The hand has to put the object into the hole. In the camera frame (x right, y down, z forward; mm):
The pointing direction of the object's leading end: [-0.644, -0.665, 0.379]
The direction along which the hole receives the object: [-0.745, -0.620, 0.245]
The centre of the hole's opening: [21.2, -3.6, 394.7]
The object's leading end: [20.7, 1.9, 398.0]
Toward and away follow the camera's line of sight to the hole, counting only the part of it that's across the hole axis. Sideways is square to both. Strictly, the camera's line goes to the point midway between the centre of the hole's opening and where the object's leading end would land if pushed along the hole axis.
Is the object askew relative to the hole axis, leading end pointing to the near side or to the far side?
Far side

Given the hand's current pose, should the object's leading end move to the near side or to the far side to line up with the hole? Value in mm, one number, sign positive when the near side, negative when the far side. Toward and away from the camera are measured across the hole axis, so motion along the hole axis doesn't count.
4

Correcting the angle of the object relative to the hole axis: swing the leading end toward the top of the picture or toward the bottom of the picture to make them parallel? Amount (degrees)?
Down, 5 degrees

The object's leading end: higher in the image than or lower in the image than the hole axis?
Lower
